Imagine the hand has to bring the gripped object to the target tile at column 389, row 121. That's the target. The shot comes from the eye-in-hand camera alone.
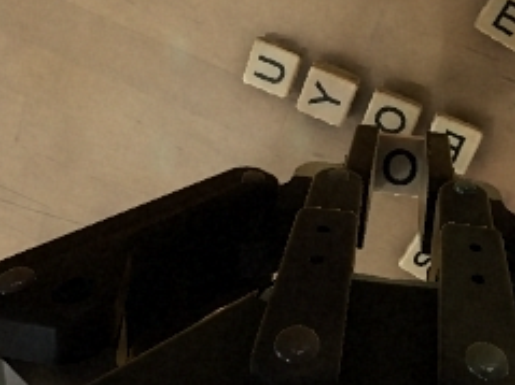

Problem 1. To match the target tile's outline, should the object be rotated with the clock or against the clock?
with
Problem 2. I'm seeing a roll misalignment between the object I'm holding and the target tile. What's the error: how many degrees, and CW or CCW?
16° CCW
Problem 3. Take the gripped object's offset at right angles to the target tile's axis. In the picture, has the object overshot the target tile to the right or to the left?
It has overshot to the right.
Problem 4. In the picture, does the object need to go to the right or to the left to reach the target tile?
It needs to go to the left.
